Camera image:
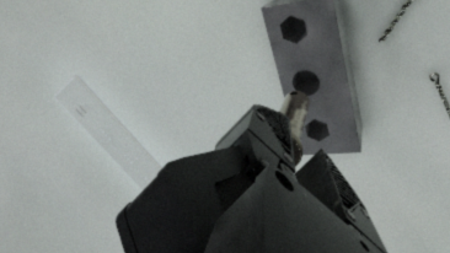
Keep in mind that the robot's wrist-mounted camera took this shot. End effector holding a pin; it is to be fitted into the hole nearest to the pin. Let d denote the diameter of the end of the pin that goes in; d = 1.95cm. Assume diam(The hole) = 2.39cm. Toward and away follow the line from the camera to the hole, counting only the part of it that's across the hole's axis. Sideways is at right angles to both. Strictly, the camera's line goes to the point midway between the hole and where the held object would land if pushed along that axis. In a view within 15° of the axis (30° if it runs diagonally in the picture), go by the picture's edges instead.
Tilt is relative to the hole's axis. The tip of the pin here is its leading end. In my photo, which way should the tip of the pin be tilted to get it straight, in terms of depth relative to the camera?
Toward the camera
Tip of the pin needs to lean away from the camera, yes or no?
No
